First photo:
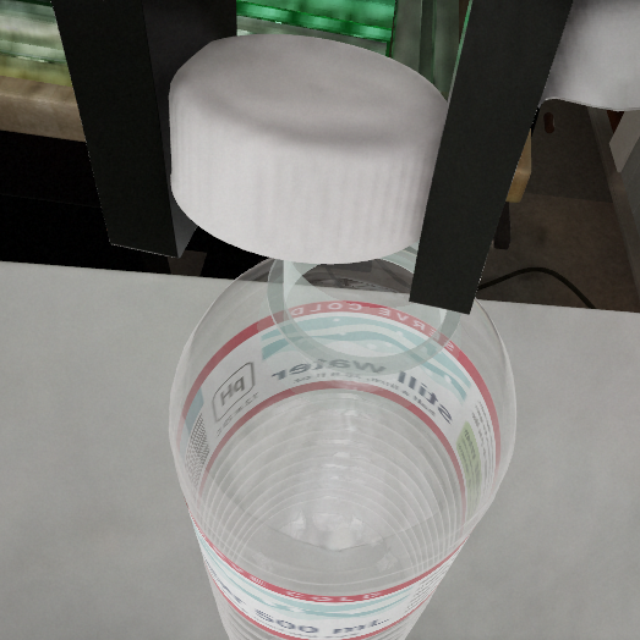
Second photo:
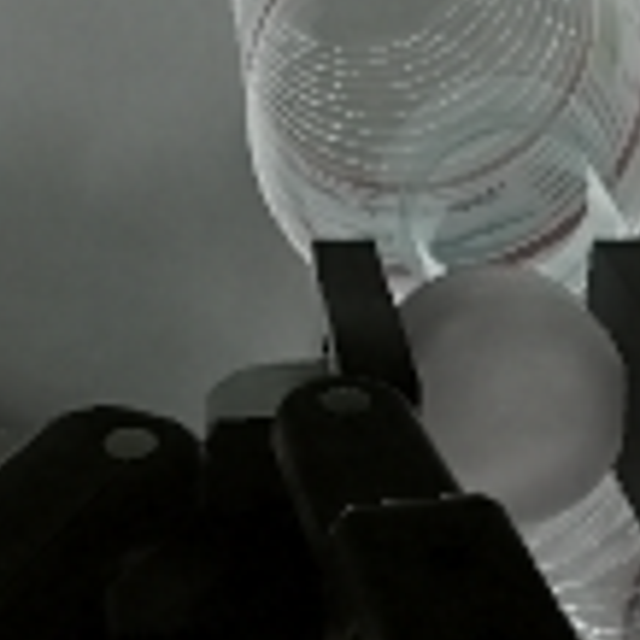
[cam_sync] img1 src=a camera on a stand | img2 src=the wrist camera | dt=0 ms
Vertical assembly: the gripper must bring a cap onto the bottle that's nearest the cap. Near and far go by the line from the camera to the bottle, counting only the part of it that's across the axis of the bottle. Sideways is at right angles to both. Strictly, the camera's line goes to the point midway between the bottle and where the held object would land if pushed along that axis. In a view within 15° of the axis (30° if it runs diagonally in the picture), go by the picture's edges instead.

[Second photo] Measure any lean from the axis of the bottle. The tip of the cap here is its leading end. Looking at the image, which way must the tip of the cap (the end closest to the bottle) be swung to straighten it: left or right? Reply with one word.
right
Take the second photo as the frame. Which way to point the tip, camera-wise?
Toward the camera.
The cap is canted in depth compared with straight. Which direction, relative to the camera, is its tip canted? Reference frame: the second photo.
Away from the camera
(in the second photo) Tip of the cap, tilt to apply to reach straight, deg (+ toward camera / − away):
11.3°
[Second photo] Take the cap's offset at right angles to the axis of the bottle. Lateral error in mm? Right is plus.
-10 mm
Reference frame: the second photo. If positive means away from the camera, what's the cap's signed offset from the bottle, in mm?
+4 mm
